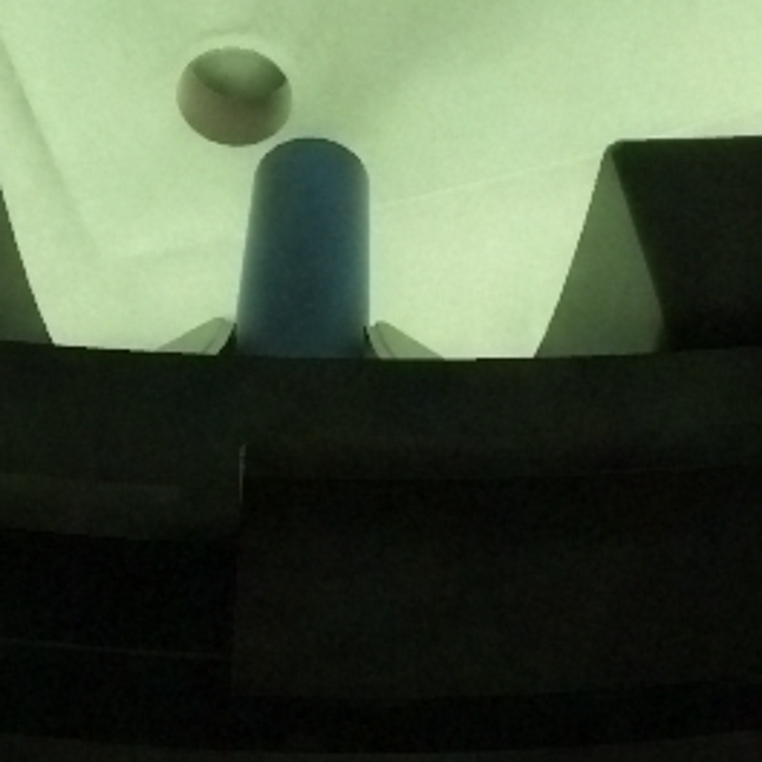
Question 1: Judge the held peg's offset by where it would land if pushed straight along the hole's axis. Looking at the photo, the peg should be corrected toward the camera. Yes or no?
Yes
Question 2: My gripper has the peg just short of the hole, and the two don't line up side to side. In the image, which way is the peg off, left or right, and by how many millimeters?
Right, 12.2 mm
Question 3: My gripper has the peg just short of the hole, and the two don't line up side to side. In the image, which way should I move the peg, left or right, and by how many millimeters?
Left, 12.2 mm
